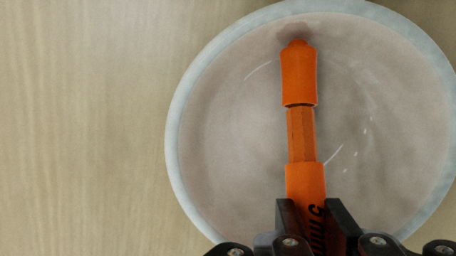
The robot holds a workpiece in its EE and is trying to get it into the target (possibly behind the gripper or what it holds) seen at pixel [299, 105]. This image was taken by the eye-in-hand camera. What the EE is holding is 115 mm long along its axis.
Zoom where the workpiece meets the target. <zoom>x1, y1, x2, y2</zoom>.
<zoom>250, 80, 370, 200</zoom>
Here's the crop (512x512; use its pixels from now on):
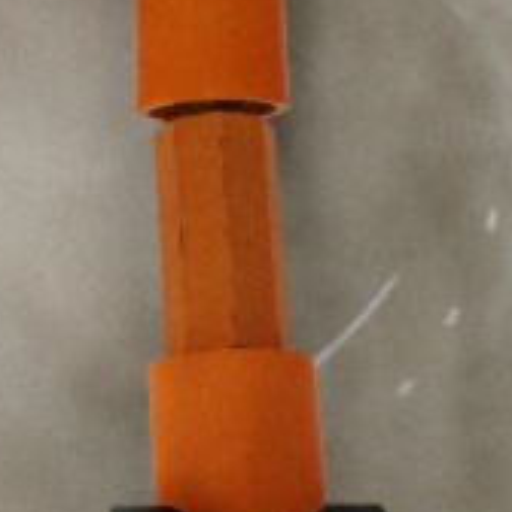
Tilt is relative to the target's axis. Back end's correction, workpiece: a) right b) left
b
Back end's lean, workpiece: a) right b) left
a
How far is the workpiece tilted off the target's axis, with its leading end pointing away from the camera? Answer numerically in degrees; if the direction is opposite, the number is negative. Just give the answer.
10
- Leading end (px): (213, 131)
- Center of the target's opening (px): (211, 111)
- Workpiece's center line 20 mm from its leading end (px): (225, 301)
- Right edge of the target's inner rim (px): (278, 108)
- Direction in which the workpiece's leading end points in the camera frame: [-0.01, -0.96, 0.29]
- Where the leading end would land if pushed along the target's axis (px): (213, 107)
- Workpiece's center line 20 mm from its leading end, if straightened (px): (218, 306)
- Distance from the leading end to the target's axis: 0.29 cm
